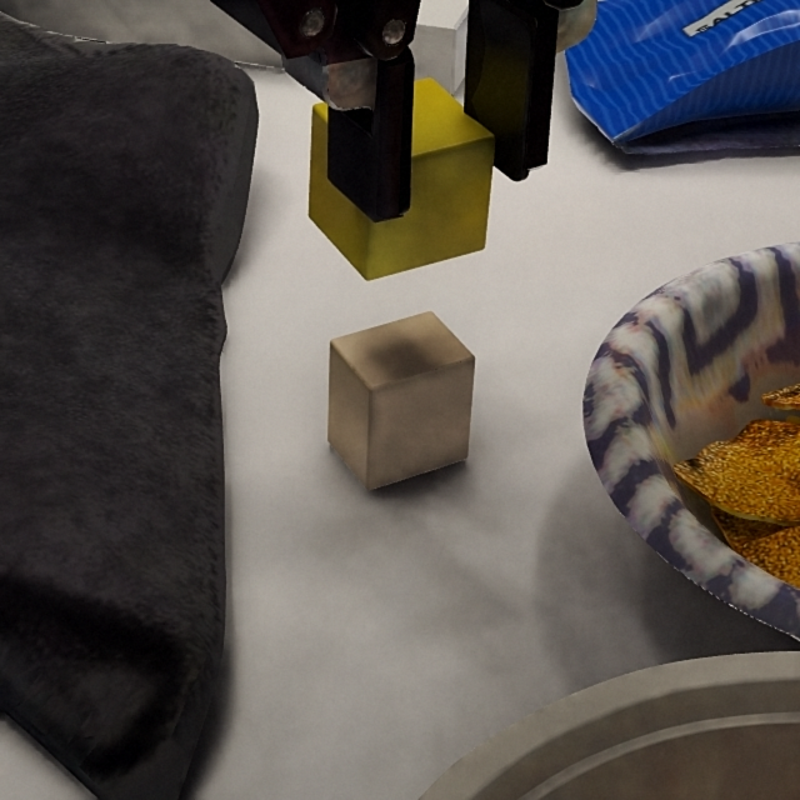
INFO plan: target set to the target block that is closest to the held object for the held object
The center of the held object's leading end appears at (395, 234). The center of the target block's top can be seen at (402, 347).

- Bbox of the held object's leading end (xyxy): [305, 187, 487, 283]
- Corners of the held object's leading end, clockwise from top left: (305, 217), (423, 187), (487, 250), (366, 283)
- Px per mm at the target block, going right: 4.4
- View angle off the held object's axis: 58°
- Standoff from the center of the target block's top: 27.8 mm
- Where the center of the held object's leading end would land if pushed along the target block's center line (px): (394, 338)
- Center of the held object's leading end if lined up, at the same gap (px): (403, 242)
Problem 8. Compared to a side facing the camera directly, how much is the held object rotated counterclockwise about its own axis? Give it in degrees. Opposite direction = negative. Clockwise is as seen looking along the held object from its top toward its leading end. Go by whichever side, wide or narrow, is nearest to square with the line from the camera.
29
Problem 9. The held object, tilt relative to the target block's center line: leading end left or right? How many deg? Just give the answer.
1° left
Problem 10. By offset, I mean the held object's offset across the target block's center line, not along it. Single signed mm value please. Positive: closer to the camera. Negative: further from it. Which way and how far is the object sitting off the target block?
-3.5
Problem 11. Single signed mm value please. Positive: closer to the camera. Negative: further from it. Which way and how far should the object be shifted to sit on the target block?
3.5
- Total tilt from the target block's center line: 1°
